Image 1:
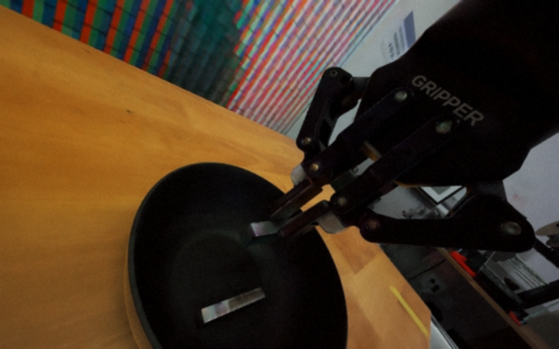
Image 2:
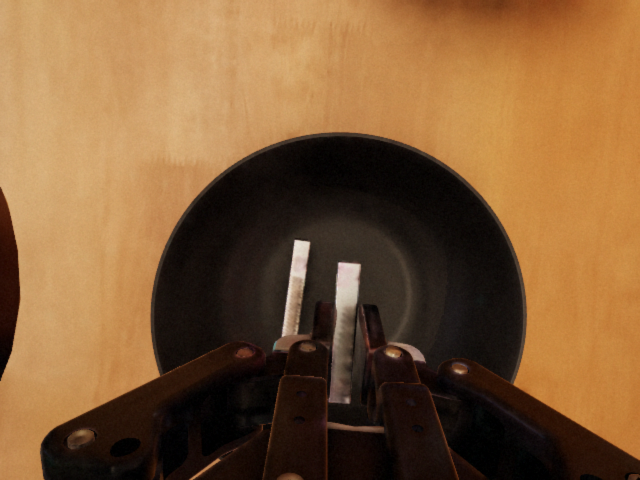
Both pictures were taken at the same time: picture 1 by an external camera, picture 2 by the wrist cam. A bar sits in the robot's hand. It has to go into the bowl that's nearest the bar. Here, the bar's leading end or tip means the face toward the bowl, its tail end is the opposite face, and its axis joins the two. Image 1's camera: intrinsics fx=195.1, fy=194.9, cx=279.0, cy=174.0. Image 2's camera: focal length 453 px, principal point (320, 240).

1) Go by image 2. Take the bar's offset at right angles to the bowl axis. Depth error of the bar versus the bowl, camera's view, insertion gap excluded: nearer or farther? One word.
nearer
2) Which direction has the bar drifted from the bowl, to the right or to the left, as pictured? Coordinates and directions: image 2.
It has drifted to the right.
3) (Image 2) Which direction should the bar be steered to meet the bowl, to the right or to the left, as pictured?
It should be steered to the left.
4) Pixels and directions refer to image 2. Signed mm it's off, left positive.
-1 mm
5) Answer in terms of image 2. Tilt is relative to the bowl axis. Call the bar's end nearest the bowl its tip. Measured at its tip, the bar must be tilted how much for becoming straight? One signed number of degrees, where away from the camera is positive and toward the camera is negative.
-4°
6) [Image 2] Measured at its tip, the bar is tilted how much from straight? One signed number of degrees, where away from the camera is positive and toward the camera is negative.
+4°
